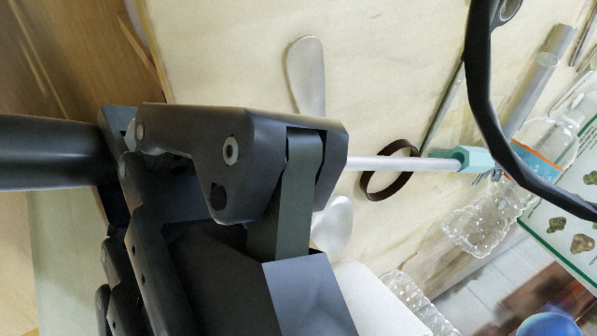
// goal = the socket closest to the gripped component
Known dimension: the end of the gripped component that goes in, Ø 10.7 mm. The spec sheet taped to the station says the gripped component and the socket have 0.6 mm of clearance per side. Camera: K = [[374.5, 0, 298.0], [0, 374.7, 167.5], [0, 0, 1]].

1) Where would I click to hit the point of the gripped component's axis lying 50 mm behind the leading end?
(422, 164)
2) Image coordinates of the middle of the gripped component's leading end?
(456, 165)
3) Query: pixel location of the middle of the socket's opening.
(457, 158)
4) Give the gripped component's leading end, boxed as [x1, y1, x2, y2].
[450, 159, 461, 171]
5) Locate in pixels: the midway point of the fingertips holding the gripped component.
(120, 143)
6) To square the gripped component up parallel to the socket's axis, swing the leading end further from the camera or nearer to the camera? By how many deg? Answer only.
Further, 1°
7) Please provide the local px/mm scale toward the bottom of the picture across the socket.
1.2
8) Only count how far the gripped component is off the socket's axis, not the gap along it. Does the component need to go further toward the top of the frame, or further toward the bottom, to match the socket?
Further toward the top
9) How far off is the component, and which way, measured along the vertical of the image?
5.5 mm toward the bottom
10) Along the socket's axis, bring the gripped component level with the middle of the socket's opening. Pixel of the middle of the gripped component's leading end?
(457, 165)
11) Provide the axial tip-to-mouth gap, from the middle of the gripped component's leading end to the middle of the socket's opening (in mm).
2.1 mm
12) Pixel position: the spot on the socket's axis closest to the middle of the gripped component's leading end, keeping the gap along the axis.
(456, 158)
